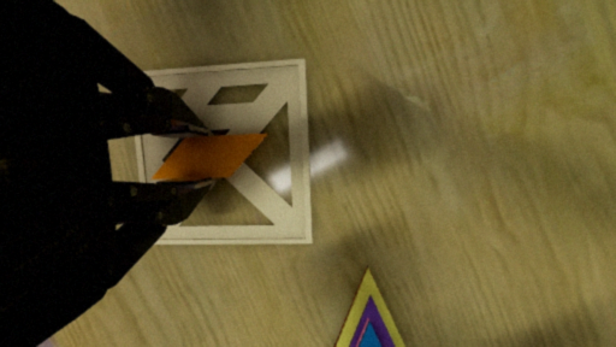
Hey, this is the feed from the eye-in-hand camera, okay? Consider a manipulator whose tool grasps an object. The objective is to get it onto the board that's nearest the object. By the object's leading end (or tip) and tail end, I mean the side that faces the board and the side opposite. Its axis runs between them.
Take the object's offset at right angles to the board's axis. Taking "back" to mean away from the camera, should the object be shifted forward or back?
forward
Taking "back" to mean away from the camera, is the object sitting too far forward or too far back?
too far back
